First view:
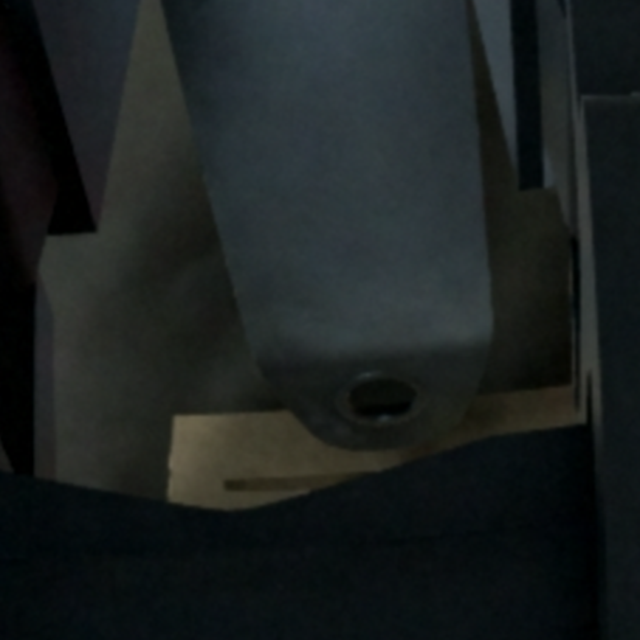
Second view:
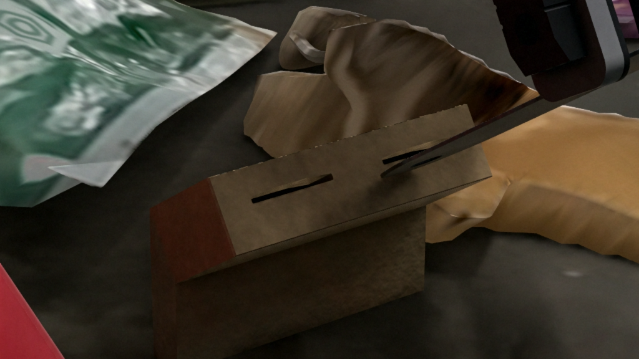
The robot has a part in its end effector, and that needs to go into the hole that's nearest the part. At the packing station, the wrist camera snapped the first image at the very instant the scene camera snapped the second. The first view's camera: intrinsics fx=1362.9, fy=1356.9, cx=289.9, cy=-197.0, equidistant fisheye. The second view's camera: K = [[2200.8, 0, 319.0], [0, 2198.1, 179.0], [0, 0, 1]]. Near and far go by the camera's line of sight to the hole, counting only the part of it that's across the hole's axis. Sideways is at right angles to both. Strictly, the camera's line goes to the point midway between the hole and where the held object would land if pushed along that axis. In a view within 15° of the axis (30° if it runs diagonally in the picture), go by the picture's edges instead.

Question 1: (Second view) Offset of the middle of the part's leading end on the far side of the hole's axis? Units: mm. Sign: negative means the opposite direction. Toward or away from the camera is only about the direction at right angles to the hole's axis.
-9.0
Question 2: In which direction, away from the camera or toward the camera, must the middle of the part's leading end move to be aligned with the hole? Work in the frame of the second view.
away
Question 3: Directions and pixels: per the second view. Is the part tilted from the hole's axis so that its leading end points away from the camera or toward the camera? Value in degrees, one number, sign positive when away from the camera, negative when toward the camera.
-3
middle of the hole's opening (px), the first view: [319, 482]
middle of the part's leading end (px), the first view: [390, 447]
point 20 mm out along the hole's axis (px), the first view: [304, 383]
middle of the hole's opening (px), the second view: [420, 149]
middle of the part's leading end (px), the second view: [398, 172]
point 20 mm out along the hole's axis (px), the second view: [466, 127]
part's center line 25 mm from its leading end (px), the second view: [460, 143]
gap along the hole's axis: 0.8 mm
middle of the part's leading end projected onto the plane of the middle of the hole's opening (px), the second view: [396, 173]
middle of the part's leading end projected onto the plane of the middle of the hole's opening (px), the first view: [390, 450]
